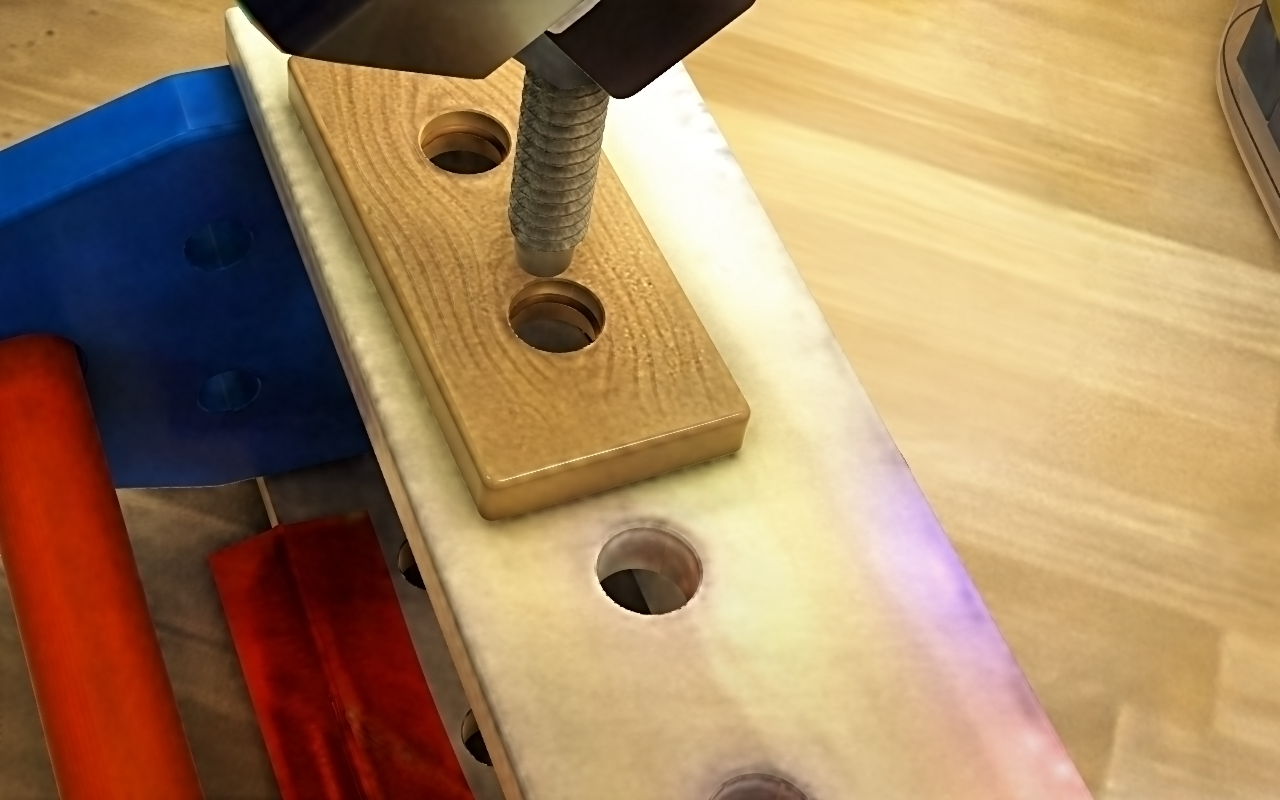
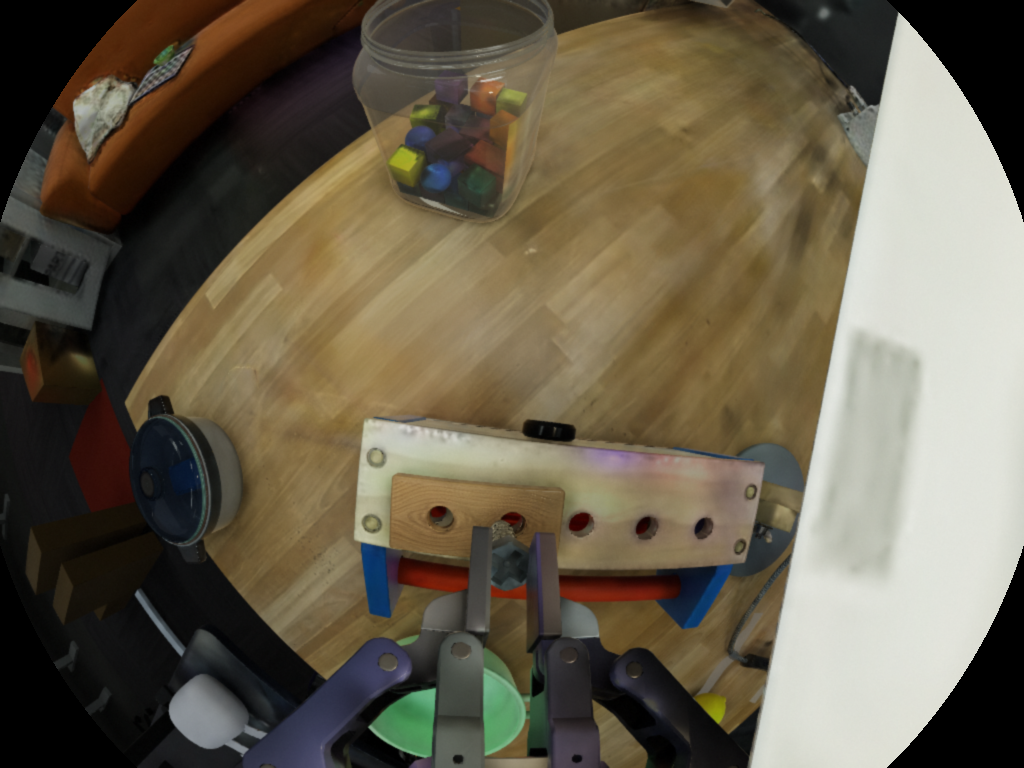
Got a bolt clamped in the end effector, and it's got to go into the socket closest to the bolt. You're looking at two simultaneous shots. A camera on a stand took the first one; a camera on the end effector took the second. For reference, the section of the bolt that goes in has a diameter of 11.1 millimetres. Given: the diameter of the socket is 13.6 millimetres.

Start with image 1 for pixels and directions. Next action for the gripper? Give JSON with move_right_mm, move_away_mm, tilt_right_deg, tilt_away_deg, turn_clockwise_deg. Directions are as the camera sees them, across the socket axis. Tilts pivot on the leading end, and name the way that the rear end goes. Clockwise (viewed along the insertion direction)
{"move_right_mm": 2.9, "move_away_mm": -5.7, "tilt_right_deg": -1, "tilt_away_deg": 0, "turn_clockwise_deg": 0}
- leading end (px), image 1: (542, 257)
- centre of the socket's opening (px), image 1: (556, 314)
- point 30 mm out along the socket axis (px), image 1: (575, 165)
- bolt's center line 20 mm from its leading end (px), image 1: (557, 158)
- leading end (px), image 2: (500, 527)
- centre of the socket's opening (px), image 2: (512, 525)
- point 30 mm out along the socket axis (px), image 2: (517, 545)
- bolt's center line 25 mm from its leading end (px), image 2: (503, 544)
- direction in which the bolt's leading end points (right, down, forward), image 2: [-0.08, 0.08, 0.99]
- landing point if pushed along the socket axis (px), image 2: (500, 524)
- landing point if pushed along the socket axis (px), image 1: (539, 282)
